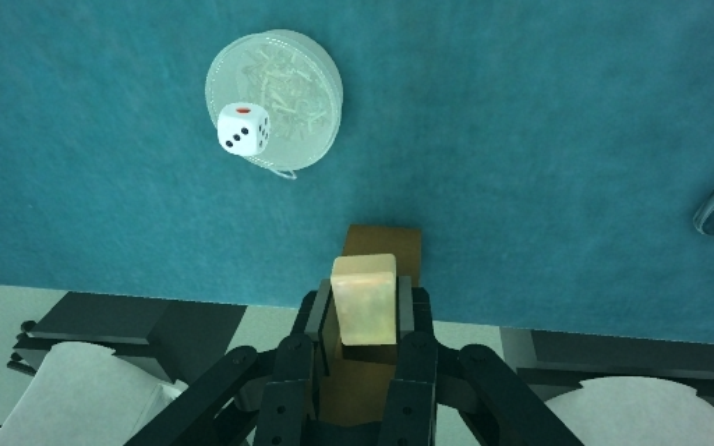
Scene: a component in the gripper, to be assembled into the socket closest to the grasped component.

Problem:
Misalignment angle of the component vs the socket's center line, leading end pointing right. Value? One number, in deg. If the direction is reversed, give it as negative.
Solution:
5

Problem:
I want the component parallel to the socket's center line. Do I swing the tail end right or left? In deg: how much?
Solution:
5° right

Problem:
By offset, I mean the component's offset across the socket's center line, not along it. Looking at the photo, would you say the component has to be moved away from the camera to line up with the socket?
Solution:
No

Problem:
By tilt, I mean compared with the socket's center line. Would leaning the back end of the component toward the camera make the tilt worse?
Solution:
No

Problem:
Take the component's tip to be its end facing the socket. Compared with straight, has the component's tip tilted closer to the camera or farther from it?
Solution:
Closer to the camera.

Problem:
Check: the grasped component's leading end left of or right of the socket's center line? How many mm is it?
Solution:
1.6 mm right

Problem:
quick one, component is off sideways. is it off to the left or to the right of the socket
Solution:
to the right

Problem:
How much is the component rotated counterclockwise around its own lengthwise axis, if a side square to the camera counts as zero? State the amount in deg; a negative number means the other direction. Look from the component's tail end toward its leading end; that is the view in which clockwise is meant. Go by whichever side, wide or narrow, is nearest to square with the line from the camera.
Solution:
-9

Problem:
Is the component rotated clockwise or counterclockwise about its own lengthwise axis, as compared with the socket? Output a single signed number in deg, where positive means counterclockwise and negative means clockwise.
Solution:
4
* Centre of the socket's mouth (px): (367, 346)
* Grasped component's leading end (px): (370, 334)
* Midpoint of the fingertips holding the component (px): (367, 303)
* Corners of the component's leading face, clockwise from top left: (345, 323), (397, 323), (397, 346), (342, 346)
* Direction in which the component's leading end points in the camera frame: [0.11, 0.83, 0.54]
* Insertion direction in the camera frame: [0.02, 0.79, 0.61]
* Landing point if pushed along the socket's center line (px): (370, 337)
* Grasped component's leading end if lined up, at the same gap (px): (367, 343)
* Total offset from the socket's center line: 4.9 mm
